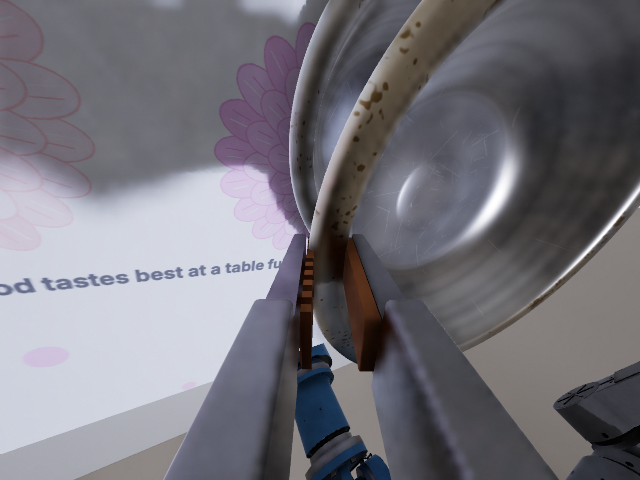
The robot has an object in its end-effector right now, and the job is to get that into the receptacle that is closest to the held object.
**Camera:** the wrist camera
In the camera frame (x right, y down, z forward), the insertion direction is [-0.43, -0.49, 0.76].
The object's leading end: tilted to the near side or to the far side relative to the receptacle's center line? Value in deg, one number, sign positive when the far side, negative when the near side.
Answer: +7

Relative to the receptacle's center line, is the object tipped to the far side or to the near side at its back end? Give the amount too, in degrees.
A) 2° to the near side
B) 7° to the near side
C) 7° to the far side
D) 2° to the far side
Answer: B

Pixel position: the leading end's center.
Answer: [429, 196]

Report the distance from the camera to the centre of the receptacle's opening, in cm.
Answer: 16.2 cm

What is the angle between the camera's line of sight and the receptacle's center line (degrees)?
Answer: 52°

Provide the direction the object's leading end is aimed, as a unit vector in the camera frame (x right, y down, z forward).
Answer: [-0.31, -0.49, 0.81]
